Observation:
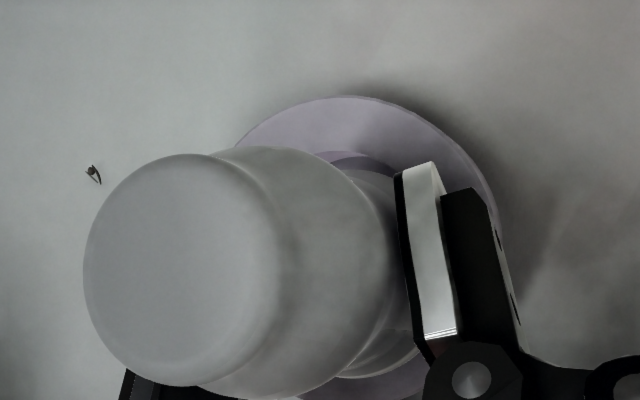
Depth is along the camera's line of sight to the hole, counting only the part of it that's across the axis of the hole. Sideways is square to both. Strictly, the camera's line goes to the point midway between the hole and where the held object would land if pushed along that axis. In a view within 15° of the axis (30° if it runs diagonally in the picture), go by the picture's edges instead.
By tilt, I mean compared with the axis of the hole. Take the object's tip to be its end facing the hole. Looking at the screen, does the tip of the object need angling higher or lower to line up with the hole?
Higher
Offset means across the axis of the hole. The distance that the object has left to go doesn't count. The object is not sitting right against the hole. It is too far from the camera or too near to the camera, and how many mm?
Too near to the camera, by 2.6 mm.
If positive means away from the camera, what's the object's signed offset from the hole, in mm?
-2.6 mm
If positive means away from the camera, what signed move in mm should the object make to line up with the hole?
+2.6 mm
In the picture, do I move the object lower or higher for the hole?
Move it higher in the picture.
